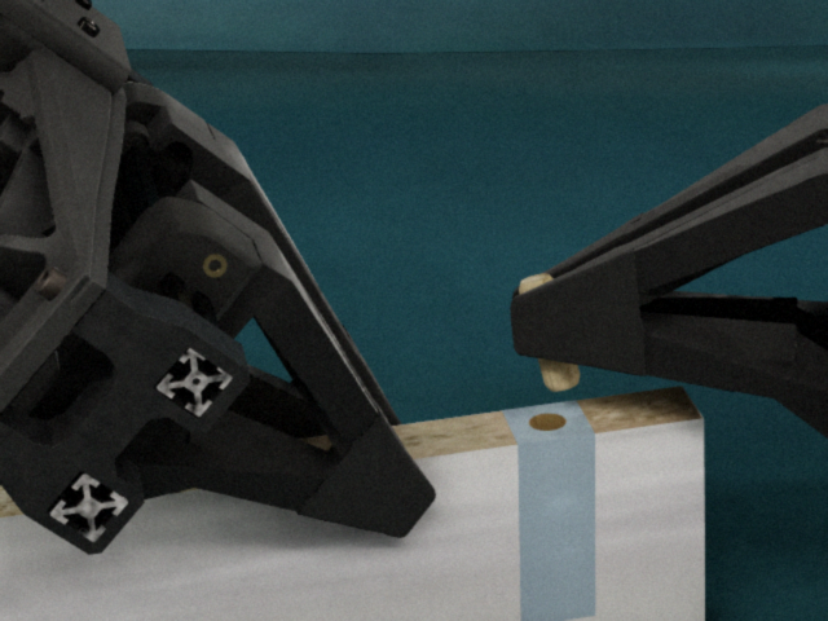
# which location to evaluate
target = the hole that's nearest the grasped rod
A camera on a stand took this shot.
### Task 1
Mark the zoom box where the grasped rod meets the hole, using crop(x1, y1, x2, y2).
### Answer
crop(440, 250, 690, 500)
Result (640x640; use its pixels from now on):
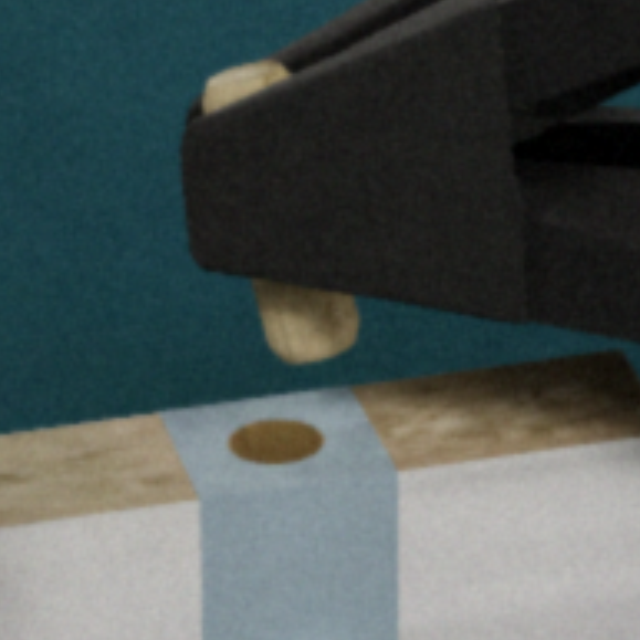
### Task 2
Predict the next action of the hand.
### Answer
Swing the grasped rod's top 12 degrees to the right and 11 degrees toward the viewer, pivoting on its bottom. Shift the grasped rod 4.0 mm to the left and 7.5 mm toward the viewer. Then push it straight in.
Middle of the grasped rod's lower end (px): (318, 349)
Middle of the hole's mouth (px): (275, 442)
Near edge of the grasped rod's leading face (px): (317, 363)
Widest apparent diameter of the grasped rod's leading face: 93 px
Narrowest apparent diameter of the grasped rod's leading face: 26 px
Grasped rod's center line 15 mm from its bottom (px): (273, 183)
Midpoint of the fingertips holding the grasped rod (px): (252, 96)
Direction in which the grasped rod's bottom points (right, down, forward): [0.27, 0.93, 0.23]
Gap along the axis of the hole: 4.7 mm
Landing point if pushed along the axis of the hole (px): (321, 398)
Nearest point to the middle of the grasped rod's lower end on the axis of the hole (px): (273, 392)
